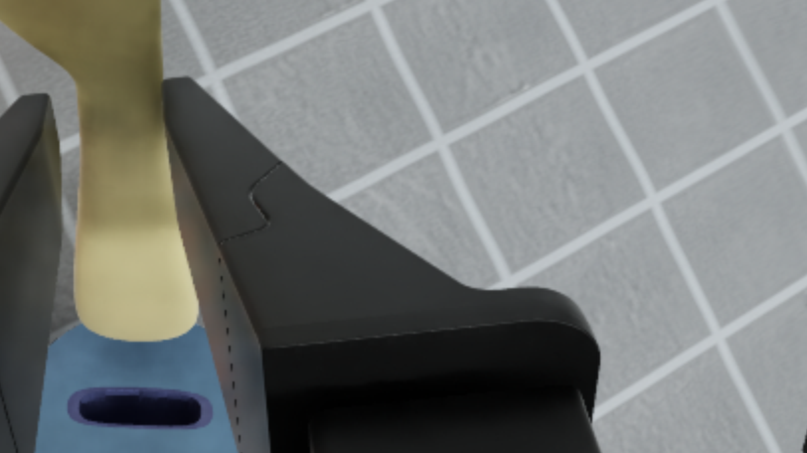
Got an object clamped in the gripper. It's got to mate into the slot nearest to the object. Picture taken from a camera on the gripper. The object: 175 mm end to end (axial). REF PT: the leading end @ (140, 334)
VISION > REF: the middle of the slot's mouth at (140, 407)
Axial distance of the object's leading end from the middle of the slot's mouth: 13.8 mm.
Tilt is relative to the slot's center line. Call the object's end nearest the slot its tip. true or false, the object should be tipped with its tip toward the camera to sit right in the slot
true
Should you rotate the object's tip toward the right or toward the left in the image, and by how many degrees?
Toward the left, 2.9°
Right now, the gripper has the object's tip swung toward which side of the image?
Right
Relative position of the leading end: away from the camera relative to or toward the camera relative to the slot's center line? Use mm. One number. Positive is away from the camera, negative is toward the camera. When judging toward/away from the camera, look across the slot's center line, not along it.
7.2
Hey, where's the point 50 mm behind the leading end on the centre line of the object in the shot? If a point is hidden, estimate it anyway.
(127, 217)
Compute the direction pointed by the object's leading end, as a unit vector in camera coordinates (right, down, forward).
[0.04, 0.53, 0.85]
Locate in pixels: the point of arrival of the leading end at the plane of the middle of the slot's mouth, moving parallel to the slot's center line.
(138, 376)
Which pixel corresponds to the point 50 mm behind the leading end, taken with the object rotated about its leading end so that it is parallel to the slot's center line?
(145, 153)
